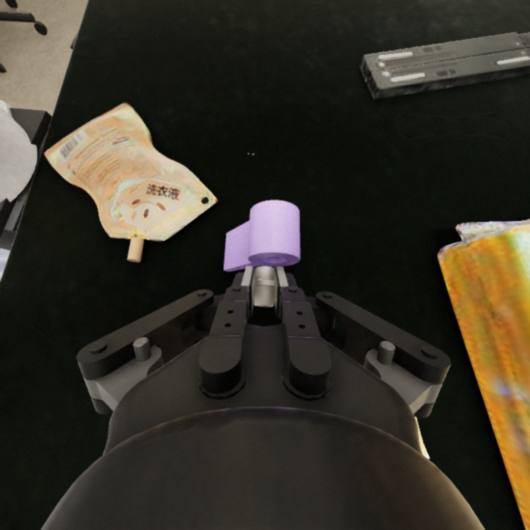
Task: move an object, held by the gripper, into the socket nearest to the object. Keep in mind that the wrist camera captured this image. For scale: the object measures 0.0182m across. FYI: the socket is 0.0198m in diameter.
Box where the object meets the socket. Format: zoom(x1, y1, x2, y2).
zoom(210, 230, 310, 330)
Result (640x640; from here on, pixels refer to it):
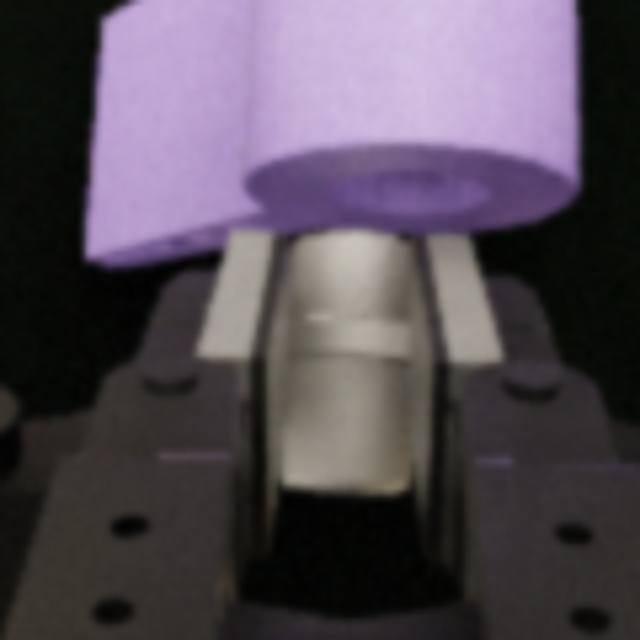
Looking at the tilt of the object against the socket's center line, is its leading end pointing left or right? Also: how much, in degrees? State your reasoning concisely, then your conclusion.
Leading end at (353, 244)
20 mm back along its center line: (347, 405)
If it were straight, that would be at (348, 406)
The difference has a component of 0.4 px left
At about 8.31 px/mm, that's 0.4 / 8.31 = 0.0 mm
Its tail end leans asin(0.0 / 20) = 0° that way
Final answer: 0 degrees
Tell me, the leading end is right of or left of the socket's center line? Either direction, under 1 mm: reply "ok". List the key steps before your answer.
Leading end at (353, 244), socket at (408, 194)
Gap along the axis ≈ 6.2 mm
Pushed straight in, it lands at (354, 196)
Its miss has a component of 54.1 px left
Scale that way ≈ 8.03 px/mm
Offset = 54.1 / 8.03 = 6.7 mm
Final answer: Left
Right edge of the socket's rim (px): (489, 196)
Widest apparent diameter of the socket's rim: 160 px
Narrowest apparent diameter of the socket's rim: 43 px
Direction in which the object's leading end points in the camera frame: [0.03, -0.96, 0.26]
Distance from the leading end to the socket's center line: 7.0 mm
